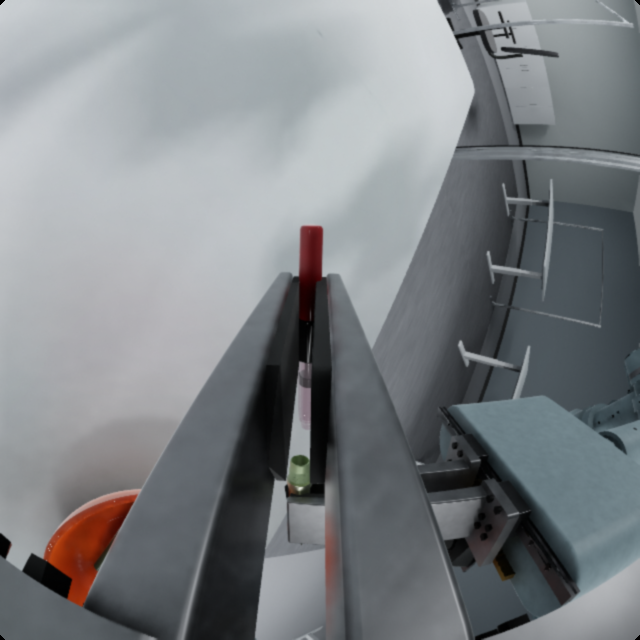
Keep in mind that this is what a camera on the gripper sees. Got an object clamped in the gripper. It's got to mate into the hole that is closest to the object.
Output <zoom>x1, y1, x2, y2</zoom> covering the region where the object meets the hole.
<zoom>210, 340, 380, 510</zoom>
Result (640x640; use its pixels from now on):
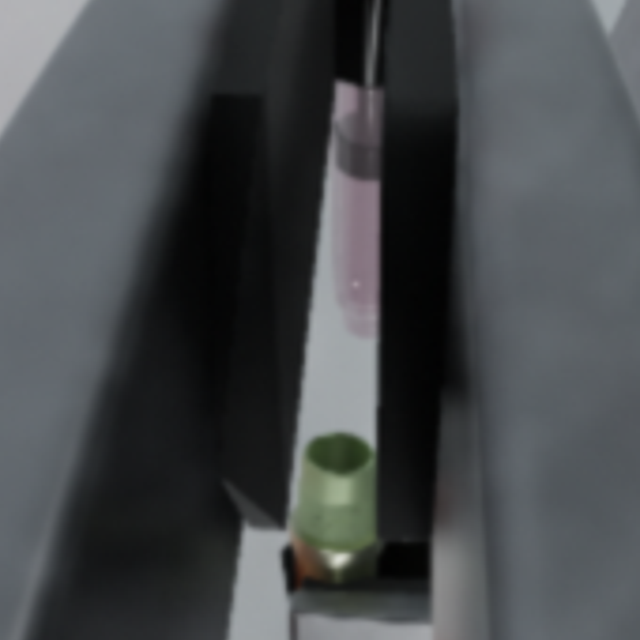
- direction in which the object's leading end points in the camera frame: [-0.03, 0.92, 0.40]
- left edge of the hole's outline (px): (306, 451)
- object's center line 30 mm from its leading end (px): (372, 60)
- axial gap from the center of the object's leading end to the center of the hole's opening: 20.7 mm
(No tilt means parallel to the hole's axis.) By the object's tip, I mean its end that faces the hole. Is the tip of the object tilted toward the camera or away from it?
away
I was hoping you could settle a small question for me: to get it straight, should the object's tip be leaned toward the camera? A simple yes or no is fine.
Yes
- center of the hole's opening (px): (339, 453)
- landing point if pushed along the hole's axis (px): (362, 478)
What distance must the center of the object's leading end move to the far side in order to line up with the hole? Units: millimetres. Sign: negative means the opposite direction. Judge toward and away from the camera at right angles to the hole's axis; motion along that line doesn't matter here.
4.4
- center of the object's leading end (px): (369, 319)
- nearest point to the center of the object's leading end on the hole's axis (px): (344, 296)
